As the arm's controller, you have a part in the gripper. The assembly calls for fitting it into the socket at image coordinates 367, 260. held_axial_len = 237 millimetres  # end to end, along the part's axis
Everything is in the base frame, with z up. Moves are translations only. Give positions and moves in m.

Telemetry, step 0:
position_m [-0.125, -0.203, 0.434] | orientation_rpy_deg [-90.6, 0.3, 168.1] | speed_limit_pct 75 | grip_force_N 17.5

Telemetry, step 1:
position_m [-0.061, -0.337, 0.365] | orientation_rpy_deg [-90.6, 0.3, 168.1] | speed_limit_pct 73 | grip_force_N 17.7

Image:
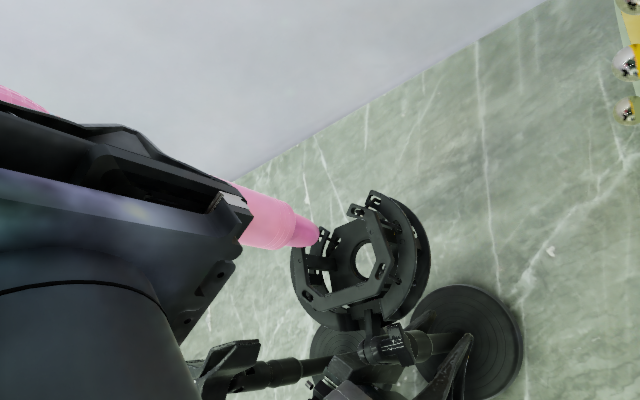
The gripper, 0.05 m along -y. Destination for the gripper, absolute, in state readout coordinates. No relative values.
[-0.061, -0.387, 0.365]
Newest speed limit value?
73%
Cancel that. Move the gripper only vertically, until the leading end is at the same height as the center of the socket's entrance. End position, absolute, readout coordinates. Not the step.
[-0.061, -0.337, 0.312]
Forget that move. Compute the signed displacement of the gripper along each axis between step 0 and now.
[0.064, -0.134, -0.069]
